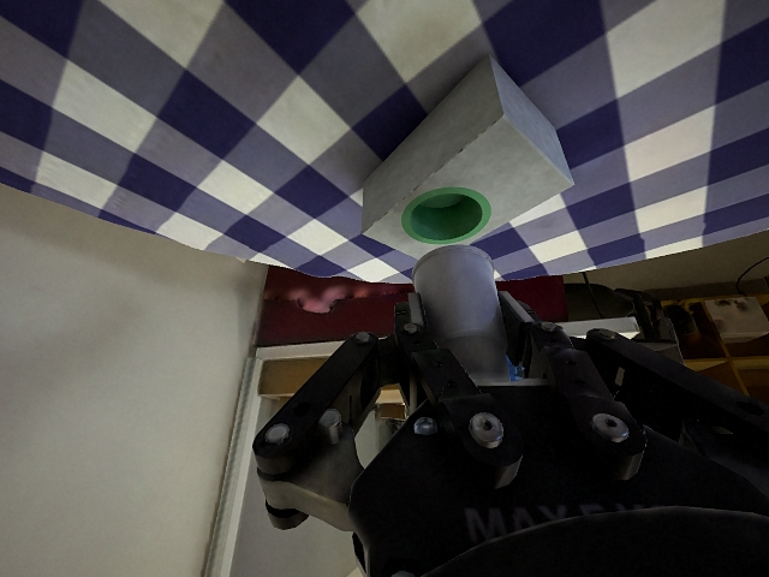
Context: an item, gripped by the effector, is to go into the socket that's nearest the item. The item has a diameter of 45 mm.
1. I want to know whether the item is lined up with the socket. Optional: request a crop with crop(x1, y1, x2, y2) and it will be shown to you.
crop(320, 200, 630, 510)
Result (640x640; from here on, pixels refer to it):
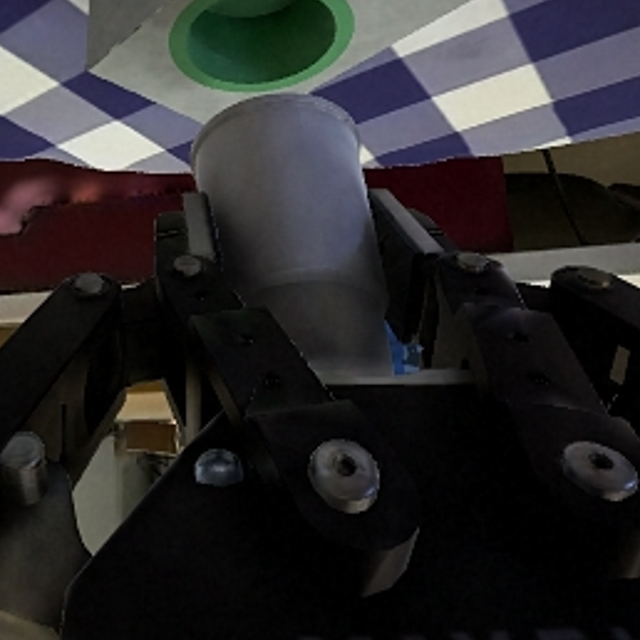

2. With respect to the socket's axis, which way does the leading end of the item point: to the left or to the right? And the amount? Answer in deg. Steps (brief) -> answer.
Leading end at (273, 153)
50 mm back along its center line: (300, 321)
If it were straight, that would be at (292, 337)
The difference has a component of 9.7 px to the right
At about 4.47 px/mm, that's 9.7 / 4.47 = 2.2 mm
Its tail end leans asin(2.2 / 50) = 3° that way, so its leading end points to the left
Answer: 3° left

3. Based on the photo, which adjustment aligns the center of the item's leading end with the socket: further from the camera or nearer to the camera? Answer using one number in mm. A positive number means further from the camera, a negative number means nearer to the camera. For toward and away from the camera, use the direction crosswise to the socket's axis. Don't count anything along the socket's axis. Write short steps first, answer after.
Leading end at (273, 153), socket at (259, 40)
Gap along the axis ≈ 42.8 mm
Pushed straight in, it lands at (260, 28)
Its miss has a component of 11.7 px nearer to the camera
Scale that way ≈ 2.1 px/mm
Offset = 11.7 / 2.1 = 5.6 mm
Answer: 5.6

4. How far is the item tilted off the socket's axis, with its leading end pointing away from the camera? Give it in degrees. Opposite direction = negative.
12
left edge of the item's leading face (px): (191, 164)
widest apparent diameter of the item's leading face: 171 px
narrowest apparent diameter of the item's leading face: 109 px
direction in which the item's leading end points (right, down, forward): [0.01, -0.78, 0.63]
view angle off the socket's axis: 52°
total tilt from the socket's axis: 12°
